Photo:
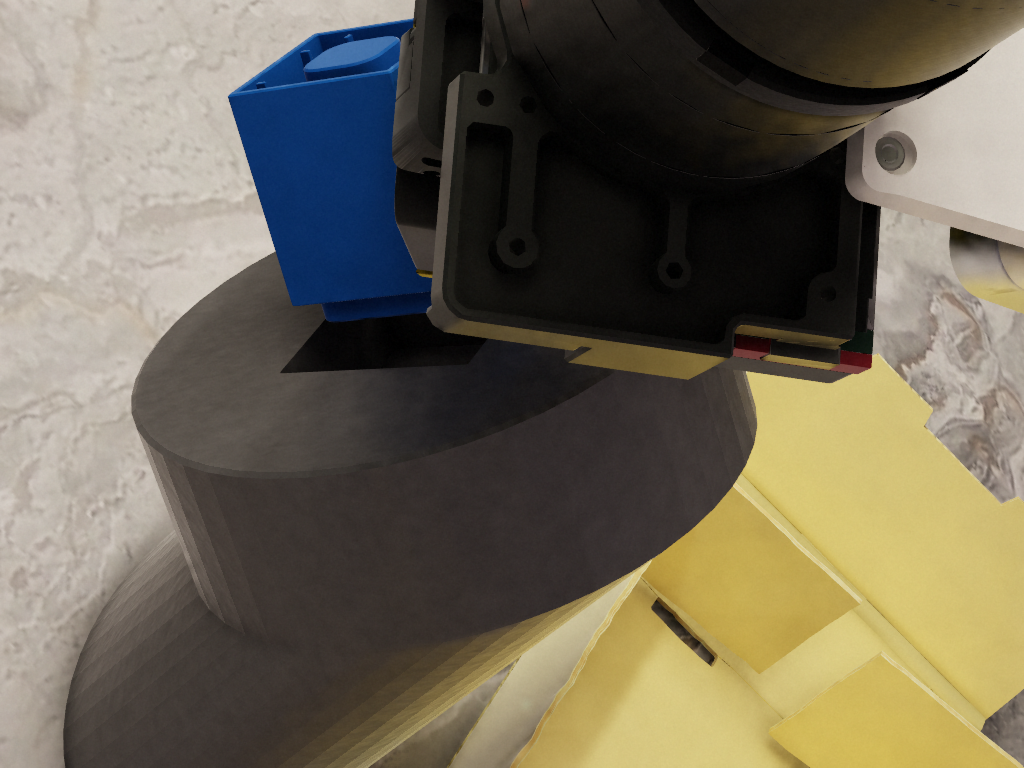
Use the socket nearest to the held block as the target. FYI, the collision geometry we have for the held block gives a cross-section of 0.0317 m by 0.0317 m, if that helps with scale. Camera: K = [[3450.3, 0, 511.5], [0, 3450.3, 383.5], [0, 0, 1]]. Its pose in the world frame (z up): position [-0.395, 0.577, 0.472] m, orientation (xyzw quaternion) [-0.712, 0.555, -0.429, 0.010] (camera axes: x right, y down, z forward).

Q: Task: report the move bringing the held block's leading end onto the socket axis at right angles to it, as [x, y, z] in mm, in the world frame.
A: [-2.3, 1.6, -0.6]
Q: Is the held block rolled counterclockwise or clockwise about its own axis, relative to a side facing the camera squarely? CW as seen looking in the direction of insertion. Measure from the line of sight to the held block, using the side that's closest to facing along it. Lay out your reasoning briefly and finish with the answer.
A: Across its leading end, its midline runs from [354, 294] to [487, 280]
Square to the camera, that would run from [346, 309] to [494, 265]
So it's rolled about 31° clockwise
So: Clockwise
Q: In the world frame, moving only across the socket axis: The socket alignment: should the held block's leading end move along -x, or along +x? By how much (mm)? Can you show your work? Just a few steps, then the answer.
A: Move right ≈ -2.1 mm, along [0.27, -0.65, 0.71]
Move farther from the camera ≈ -1.9 mm, along [0.88, -0.14, -0.46]
x: -2.1 × 0.27 + -1.9 × 0.88 = -2.2 mm
So: 2.2 mm -x
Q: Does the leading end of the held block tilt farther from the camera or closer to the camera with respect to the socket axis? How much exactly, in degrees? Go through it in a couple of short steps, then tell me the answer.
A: If it were straight, the held block would be seen about 66° from end-on
It's seen about 73° from end-on
Its tail end leans 73 - 66 = 7° farther from the camera, so its leading end points closer to the camera
So: 7 degrees closer
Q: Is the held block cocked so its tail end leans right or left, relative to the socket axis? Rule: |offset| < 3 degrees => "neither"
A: neither
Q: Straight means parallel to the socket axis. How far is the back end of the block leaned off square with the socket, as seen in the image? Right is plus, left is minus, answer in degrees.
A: 2°
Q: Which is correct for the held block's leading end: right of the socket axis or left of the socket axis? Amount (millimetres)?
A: 2.1 mm right
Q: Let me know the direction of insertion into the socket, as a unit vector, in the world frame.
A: [-0.39, -0.75, -0.53]
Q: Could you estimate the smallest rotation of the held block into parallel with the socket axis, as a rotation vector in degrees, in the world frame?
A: [1, -4, 6]
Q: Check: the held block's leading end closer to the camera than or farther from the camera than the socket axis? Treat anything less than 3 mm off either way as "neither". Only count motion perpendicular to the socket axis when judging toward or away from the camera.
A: neither
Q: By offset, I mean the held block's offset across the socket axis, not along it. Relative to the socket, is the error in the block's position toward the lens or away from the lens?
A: Away from the lens
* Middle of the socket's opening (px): [416, 314]
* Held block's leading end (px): [420, 287]
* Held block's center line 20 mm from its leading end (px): [388, 178]
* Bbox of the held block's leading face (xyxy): [319, 250, 519, 325]
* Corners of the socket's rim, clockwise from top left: [368, 267], [551, 256], [467, 364], [279, 373]
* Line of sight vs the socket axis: 66 degrees
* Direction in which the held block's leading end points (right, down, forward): [0.26, 0.91, 0.32]
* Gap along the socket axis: 3.7 mm
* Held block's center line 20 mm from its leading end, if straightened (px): [386, 184]
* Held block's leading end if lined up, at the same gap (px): [410, 295]
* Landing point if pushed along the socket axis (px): [426, 306]
